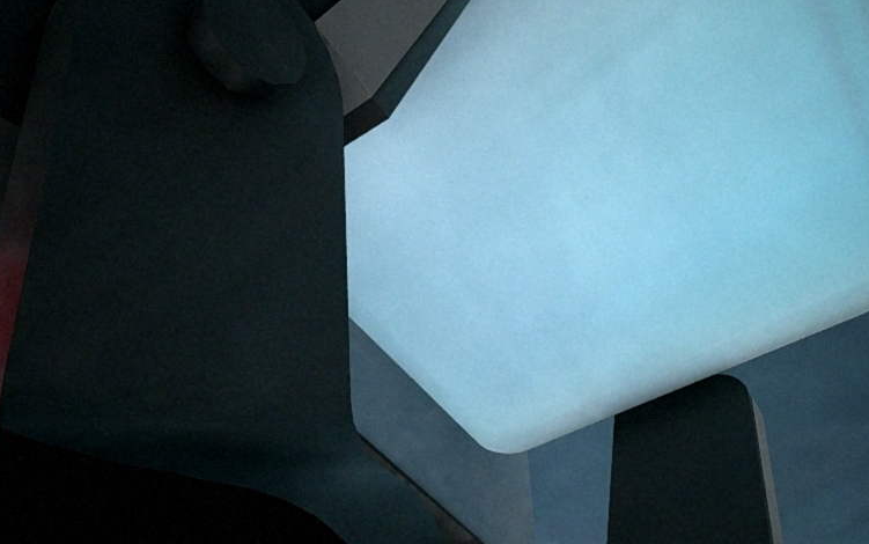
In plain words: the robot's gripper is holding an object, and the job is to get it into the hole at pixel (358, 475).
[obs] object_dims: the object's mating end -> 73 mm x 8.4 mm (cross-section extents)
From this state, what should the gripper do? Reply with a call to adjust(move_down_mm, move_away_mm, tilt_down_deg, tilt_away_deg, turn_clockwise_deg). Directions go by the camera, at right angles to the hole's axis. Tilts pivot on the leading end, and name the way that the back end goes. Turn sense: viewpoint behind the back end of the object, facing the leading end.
adjust(18.8, 2.1, 0, 0, 1)
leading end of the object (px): [379, 341]
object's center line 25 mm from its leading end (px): [504, 271]
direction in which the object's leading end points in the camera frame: [-0.80, 0.48, 0.37]
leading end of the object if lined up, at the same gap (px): [433, 441]
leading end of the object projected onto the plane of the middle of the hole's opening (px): [308, 381]
